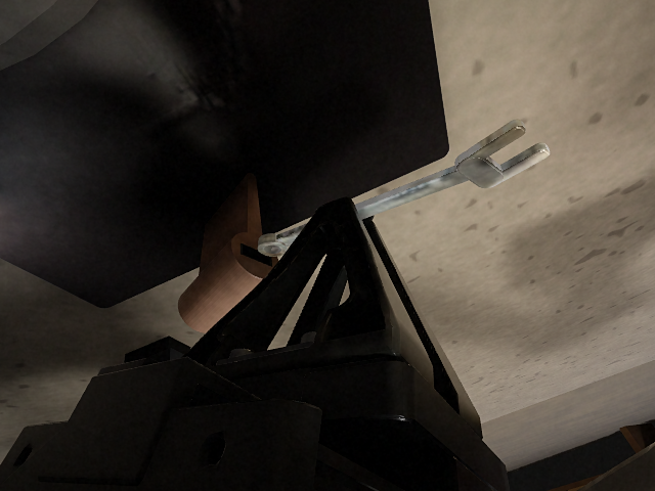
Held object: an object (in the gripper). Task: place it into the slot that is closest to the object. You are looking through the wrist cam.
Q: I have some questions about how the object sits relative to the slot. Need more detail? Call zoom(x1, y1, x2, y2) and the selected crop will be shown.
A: zoom(220, 190, 330, 300)
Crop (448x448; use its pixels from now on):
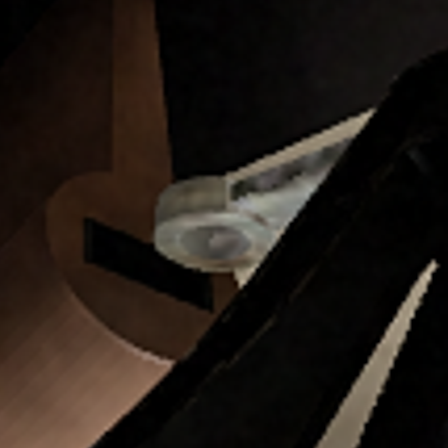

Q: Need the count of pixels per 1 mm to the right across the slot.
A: 9.6

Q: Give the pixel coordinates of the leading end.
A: (171, 242)

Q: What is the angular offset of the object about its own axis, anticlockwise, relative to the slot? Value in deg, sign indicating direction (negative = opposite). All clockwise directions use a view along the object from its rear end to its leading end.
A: 3.9

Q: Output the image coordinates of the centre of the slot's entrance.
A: (149, 265)

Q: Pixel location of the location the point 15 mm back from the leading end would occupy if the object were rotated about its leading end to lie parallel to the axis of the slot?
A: (257, 154)

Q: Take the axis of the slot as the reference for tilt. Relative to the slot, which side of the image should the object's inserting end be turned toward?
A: Right

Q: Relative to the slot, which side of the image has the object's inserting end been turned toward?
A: Left

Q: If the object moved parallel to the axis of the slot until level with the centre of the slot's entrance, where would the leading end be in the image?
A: (149, 265)

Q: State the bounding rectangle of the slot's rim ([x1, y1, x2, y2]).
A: [92, 221, 205, 307]

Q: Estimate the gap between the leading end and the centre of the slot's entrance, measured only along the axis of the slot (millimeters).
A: 4.0 mm

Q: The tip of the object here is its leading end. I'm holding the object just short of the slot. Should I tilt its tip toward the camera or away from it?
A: Toward the camera.

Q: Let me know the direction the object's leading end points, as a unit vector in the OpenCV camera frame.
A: [-0.83, 0.29, 0.48]

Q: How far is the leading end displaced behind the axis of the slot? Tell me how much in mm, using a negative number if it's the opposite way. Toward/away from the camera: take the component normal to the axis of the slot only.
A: 0.0

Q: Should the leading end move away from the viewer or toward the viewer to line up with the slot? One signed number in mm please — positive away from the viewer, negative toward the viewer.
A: 0.0
